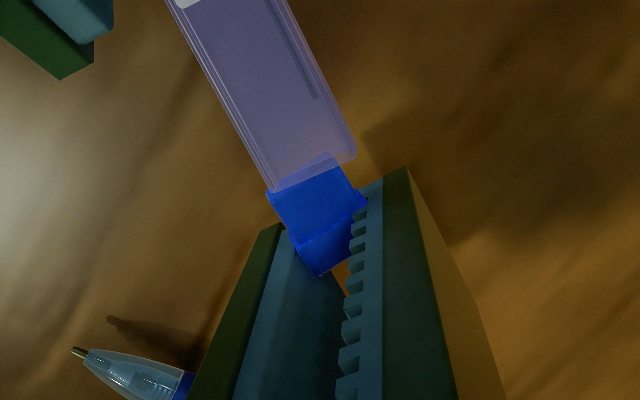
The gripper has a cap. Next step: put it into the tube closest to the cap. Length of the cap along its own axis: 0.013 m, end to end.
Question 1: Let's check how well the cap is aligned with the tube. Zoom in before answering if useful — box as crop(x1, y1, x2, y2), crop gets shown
crop(200, 120, 390, 310)
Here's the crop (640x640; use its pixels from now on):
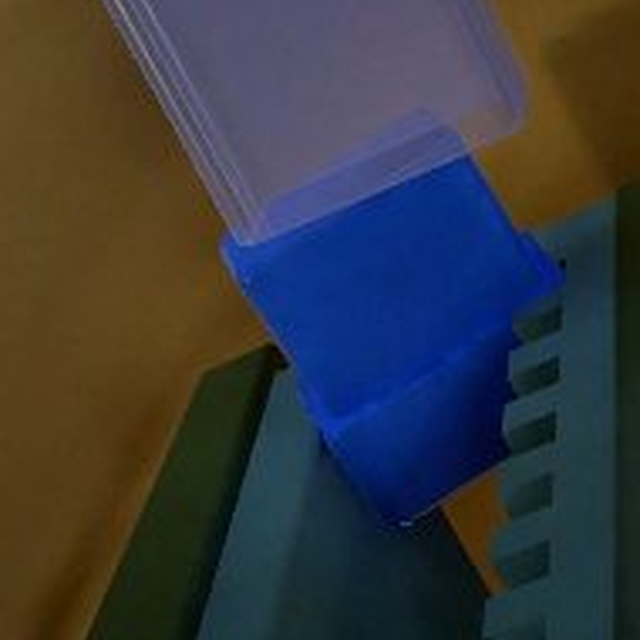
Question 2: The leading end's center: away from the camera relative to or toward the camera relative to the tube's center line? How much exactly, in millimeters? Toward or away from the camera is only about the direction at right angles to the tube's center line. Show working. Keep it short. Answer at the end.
Leading end at [333, 186], tube at [386, 166]
Gap along the axis ≈ 0.9 mm
Pushed straight in, it lands at [322, 165]
Its miss has a component of 30.8 px away from the camera
Scale that way ≈ 8.12 px/mm
Offset = 30.8 / 8.12 = 3.8 mm
Answer: Away, 3.8 mm
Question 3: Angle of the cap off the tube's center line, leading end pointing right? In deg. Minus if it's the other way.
-4
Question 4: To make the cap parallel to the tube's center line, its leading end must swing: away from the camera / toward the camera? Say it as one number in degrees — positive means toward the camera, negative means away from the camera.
-13
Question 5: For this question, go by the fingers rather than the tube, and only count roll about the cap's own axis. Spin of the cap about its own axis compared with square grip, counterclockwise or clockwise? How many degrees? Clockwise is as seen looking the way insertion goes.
Clockwise, 18°
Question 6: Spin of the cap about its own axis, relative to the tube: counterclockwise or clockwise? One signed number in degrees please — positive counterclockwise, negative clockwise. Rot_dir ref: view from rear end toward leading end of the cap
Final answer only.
-18
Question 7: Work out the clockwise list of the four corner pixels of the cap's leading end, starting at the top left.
[211, 237], [428, 95], [459, 133], [233, 281]
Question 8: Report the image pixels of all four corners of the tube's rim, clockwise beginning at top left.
[269, 200], [517, 91], [513, 129], [254, 241]
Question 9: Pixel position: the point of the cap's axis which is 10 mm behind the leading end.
[460, 381]
